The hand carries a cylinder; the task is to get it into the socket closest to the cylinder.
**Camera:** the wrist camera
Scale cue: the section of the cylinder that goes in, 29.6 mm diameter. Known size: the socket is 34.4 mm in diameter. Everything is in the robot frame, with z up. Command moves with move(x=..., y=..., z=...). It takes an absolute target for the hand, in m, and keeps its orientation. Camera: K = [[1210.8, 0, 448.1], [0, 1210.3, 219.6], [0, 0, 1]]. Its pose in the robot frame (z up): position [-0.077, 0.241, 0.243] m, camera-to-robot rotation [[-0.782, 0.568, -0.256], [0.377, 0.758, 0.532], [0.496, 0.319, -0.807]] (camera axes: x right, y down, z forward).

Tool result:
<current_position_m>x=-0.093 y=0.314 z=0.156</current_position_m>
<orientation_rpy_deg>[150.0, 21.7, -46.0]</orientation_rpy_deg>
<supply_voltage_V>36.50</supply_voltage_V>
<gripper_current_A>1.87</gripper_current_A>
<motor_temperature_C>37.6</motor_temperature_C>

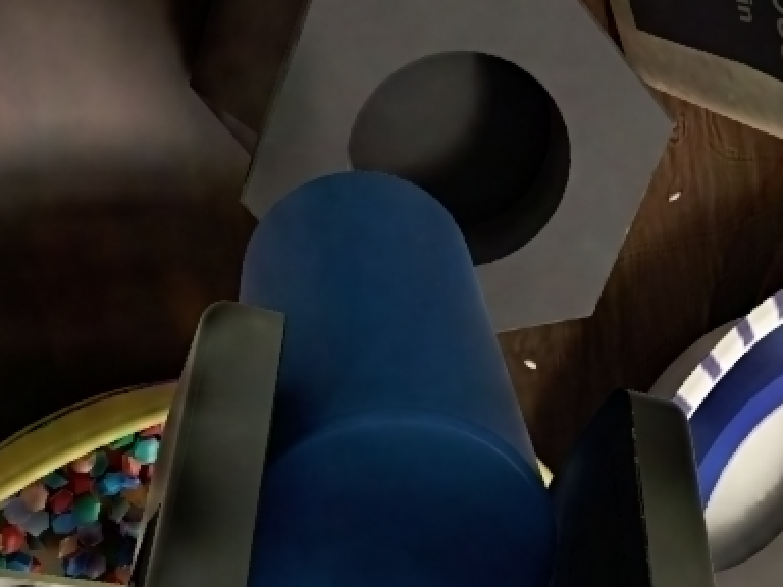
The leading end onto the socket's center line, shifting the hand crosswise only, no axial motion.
move(x=-0.109, y=0.315, z=0.162)
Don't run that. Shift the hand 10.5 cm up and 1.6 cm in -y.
move(x=-0.093, y=0.298, z=0.261)
